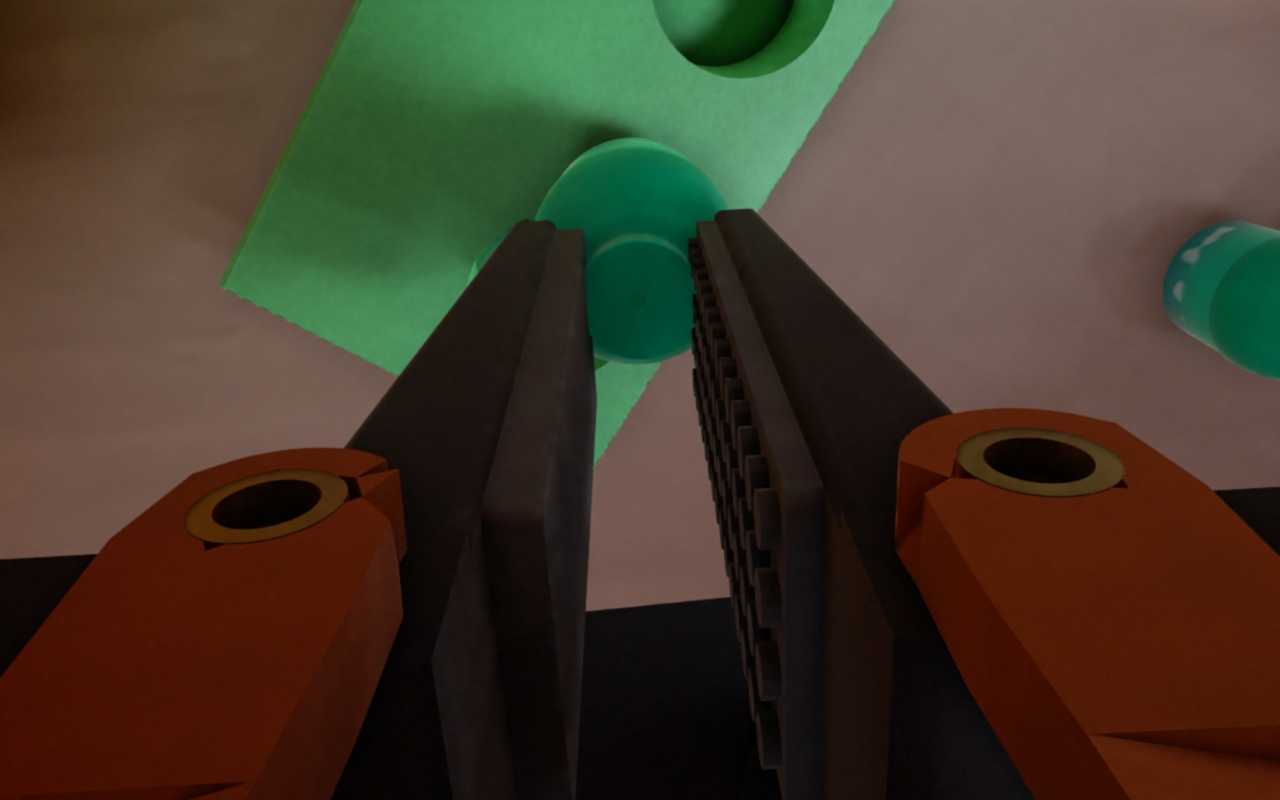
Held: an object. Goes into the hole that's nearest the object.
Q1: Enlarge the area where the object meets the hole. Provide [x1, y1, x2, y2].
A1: [270, 0, 900, 630]
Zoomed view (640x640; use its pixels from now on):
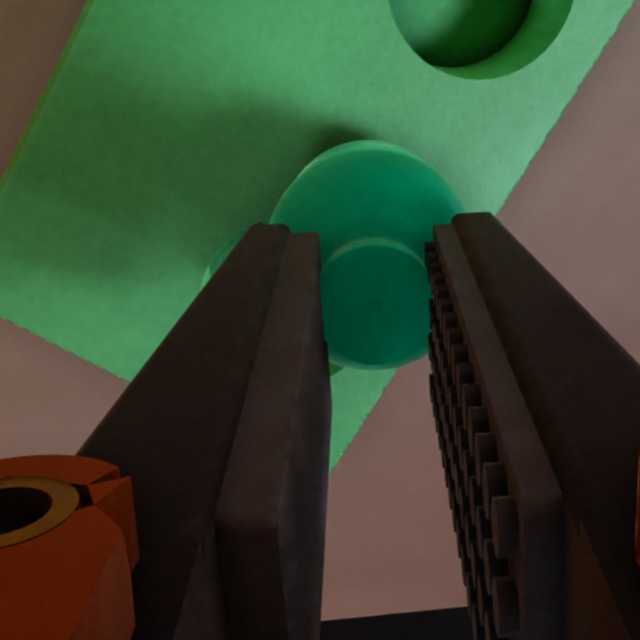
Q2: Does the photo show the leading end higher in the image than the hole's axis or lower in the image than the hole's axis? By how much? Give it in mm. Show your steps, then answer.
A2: Leading end at (368, 226), hole at (287, 305)
Gap along the axis ≈ 10.4 mm
Pushed straight in, it lands at (362, 211)
Its miss has a component of 92.2 px up in the image
Scale that way ≈ 6.56 px/mm
Offset = 92.2 / 6.56 = 14.1 mm
Answer: higher, 14.1 mm
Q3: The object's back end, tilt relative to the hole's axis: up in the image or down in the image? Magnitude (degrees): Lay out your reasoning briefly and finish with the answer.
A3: Leading end at (368, 226)
30 mm back along its center line: (372, 280)
If it were straight, that would be at (390, 284)
The difference has a component of 4.6 px up in the image
At about 8.77 px/mm, that's 4.6 / 8.77 = 0.5 mm
Its back end leans asin(0.5 / 30) = 1° that way, so its leading end points down in the image
Answer: up, 1 deg
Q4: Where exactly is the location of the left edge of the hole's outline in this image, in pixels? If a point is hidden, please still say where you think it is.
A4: (199, 307)
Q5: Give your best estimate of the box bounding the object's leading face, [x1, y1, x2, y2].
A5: [282, 138, 453, 309]
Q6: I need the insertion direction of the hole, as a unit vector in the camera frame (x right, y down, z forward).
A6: [-0.09, -0.37, 0.92]
